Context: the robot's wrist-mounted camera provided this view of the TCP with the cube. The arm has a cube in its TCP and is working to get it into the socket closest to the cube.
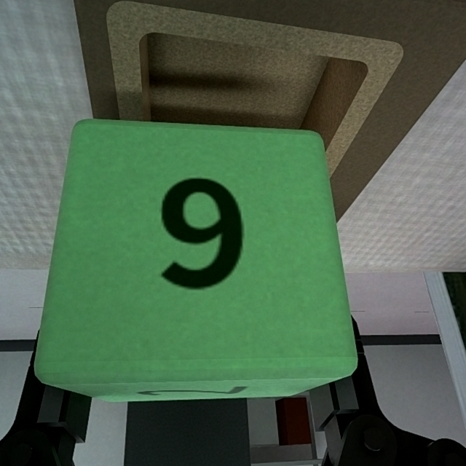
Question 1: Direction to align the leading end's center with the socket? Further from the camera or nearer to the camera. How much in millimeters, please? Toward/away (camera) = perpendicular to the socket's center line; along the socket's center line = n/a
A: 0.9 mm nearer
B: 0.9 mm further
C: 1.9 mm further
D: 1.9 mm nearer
B
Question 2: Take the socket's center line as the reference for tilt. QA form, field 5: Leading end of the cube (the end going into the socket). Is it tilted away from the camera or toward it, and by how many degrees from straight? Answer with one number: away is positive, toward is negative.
-3°
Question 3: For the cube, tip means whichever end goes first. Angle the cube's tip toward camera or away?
away
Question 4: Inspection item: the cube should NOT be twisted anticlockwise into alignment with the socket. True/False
True
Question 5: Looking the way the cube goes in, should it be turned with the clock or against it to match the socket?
With it
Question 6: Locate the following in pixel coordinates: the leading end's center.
[201, 183]
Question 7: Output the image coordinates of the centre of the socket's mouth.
[242, 128]
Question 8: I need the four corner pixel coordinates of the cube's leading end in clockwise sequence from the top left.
[74, 114], [327, 124], [279, 227], [113, 225]
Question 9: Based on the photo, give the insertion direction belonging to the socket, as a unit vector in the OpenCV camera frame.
[-0.05, -0.88, 0.47]
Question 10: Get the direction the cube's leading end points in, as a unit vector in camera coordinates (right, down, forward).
[-0.04, -0.91, 0.42]
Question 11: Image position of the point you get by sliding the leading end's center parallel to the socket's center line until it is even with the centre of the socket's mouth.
[200, 128]
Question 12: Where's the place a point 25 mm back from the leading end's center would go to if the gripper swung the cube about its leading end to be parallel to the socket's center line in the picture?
[202, 245]
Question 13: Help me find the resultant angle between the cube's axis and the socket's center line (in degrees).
3 deg
